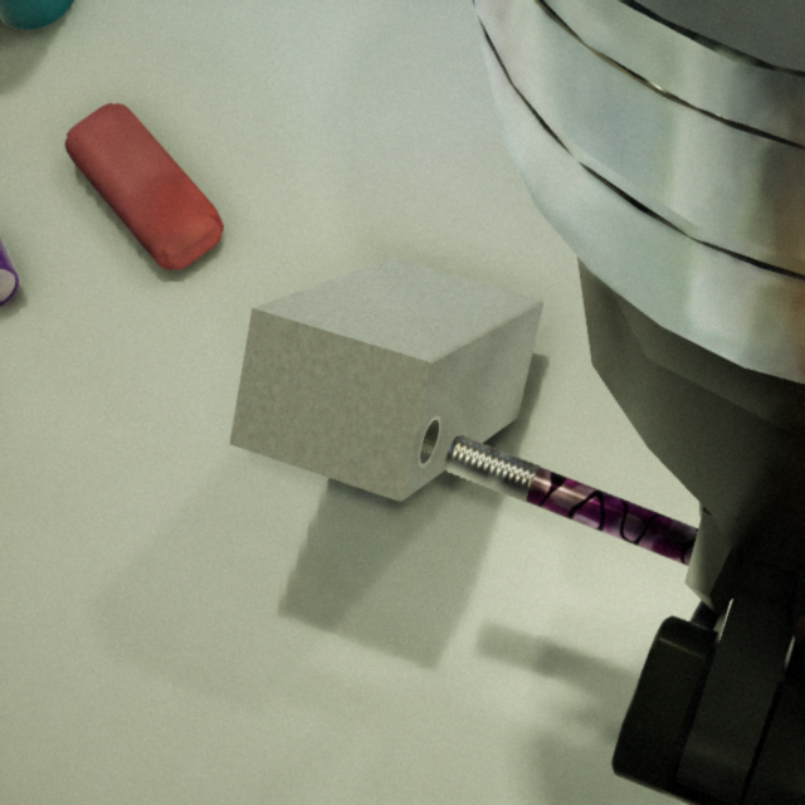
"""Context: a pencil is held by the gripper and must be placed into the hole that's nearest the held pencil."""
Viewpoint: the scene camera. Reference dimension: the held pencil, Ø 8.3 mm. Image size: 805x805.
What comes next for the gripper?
Swing the pencil's rear end 4° up in the image and 7° closer to the camera, pivoting on its leading end. Move the pencil 1 mm up in the image and 5 mm farther from the camera. Then slide it straight in.
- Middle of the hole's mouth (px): [429, 441]
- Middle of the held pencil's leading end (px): [450, 452]
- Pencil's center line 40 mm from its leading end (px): [630, 523]
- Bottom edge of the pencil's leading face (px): [443, 470]
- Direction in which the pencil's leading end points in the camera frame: [-0.91, -0.36, 0.20]
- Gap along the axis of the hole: 7 mm
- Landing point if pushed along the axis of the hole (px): [422, 442]
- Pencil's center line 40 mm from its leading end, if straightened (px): [632, 510]
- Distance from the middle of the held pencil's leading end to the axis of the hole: 5 mm
